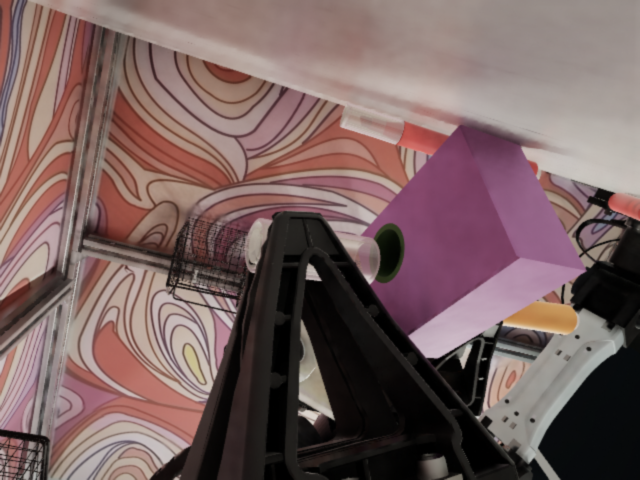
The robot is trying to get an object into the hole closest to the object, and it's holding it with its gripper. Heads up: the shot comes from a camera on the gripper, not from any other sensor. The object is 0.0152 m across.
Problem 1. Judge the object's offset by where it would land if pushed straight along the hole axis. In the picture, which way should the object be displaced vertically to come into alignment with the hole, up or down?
Up
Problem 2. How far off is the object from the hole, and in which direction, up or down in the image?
4 mm down
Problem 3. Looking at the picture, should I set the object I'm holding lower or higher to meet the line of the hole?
higher
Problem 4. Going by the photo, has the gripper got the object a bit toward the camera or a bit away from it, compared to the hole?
A bit toward the camera, 8 mm.
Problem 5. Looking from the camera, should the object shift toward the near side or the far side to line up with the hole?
Far side
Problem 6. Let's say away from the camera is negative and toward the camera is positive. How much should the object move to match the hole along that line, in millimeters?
-8 mm
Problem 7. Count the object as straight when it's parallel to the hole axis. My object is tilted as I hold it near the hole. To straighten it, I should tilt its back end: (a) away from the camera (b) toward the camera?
a
